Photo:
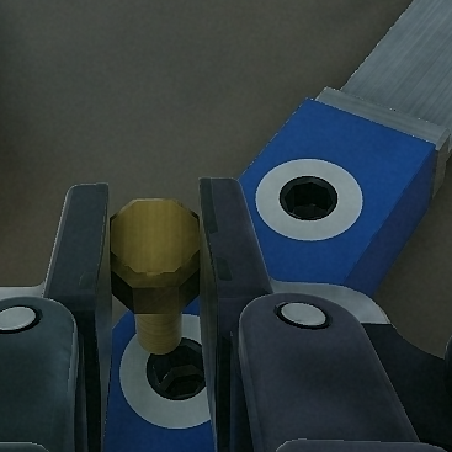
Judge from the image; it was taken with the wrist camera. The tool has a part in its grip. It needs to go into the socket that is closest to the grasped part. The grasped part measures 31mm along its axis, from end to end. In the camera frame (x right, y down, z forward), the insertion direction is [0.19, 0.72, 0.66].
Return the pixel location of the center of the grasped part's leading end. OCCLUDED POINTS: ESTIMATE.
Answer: (159,338)
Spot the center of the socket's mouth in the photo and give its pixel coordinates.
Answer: (178,367)
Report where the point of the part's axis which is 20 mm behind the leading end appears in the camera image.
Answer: (156,275)
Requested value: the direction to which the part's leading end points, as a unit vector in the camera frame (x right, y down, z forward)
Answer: [0.06, 0.73, 0.69]
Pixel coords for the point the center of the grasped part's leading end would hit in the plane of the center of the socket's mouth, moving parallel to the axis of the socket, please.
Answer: (161,346)
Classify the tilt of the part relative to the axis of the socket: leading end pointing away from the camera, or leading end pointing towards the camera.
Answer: away
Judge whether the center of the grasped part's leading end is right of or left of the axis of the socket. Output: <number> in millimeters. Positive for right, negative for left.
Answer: -1.7
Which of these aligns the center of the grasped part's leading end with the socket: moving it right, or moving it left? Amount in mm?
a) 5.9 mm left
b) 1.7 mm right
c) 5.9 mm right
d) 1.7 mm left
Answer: b
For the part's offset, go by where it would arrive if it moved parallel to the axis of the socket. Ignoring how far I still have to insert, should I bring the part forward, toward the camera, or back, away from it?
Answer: I should bring it forward.
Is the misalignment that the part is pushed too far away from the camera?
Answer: Yes
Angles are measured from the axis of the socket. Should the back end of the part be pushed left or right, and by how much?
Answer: Left, 7°
